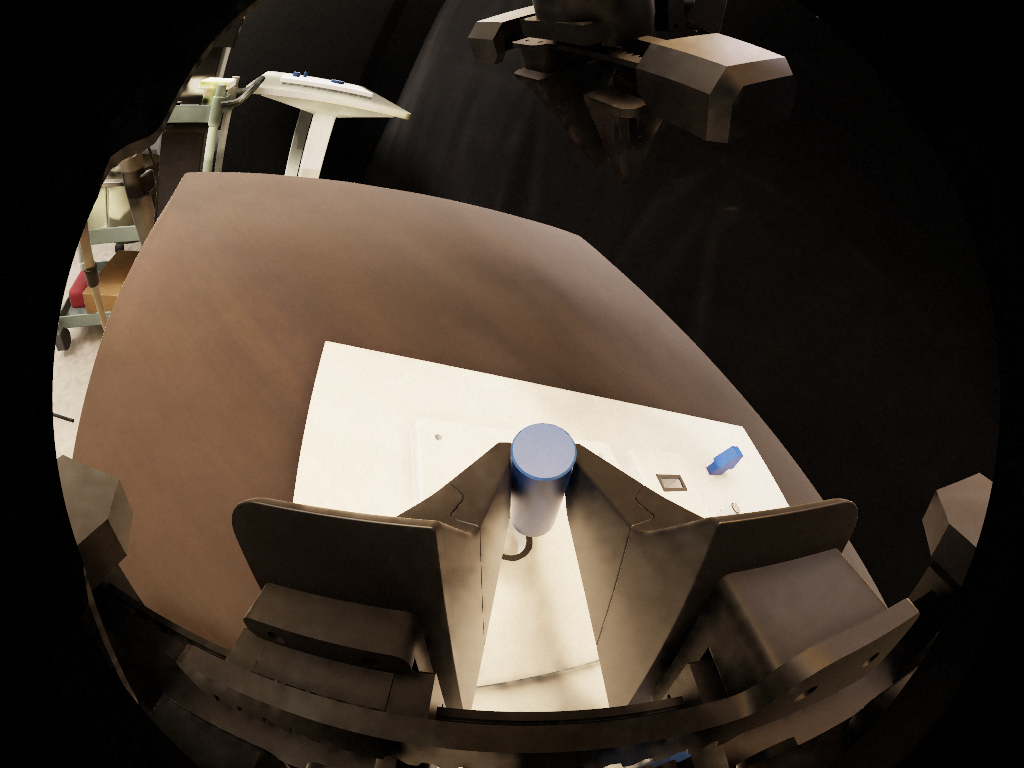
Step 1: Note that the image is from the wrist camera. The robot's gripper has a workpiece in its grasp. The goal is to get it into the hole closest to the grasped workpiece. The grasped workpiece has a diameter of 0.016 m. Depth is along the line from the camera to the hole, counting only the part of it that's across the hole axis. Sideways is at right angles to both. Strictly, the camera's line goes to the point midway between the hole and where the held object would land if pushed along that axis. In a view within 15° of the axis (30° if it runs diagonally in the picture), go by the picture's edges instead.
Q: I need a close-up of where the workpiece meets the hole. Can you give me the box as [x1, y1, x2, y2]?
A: [450, 360, 710, 620]
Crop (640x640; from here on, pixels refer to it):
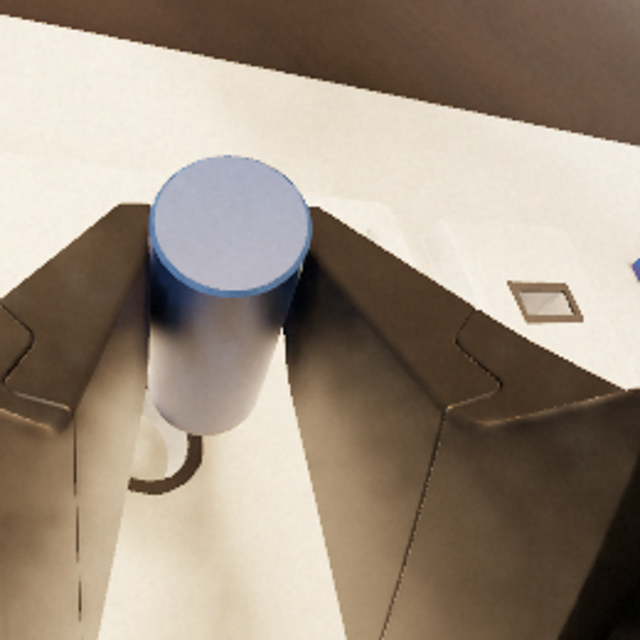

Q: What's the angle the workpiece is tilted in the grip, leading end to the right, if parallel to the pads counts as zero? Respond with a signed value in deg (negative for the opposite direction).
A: +0.4

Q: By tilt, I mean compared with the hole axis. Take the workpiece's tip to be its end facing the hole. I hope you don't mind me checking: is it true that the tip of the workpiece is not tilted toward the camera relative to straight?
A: Yes

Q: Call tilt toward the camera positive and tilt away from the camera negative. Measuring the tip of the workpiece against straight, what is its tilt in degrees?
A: -24.3°

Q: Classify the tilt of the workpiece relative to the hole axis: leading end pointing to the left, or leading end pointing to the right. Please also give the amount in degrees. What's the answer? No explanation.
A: Right, 11.5°

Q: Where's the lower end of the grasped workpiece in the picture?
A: (204, 384)

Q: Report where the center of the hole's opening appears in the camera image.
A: (141, 431)

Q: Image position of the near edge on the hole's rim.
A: (108, 462)

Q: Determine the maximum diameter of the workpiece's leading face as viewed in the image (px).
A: 111 px

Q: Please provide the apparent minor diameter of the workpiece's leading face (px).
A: 103 px

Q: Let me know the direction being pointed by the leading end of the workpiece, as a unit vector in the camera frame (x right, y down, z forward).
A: [-0.01, 0.63, 0.78]

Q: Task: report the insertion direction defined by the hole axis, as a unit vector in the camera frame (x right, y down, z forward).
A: [-0.42, 0.69, 0.59]

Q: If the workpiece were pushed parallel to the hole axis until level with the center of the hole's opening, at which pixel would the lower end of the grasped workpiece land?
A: (150, 434)

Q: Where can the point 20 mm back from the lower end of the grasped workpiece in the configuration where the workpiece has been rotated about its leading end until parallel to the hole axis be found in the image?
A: (276, 314)
